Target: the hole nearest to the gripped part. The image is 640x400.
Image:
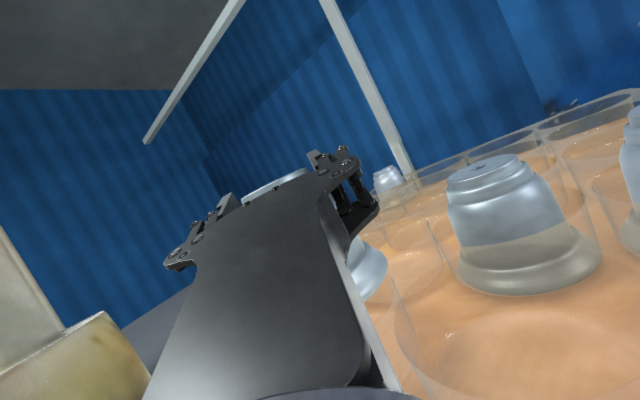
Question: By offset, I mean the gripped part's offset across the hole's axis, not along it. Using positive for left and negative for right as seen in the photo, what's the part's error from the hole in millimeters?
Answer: -4.7 mm
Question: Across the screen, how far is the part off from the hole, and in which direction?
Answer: 4.7 mm to the right
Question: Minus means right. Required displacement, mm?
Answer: 4.7 mm
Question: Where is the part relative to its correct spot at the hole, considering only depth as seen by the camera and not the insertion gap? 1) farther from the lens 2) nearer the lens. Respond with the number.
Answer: 2
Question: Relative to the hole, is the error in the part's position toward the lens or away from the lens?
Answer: Toward the lens
